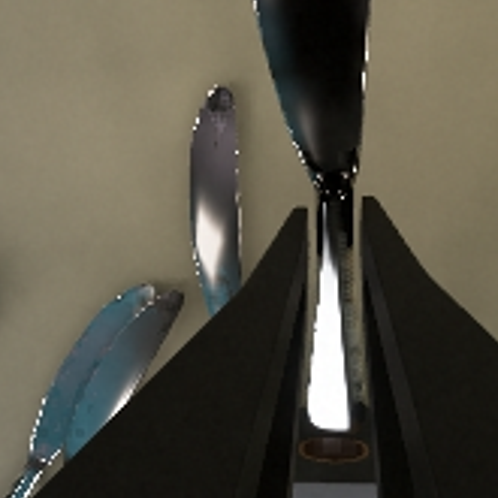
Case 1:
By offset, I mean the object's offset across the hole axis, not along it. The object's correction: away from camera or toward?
Toward the camera.

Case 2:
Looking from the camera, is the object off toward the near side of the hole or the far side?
Far side

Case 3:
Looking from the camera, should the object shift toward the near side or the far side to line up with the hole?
Near side
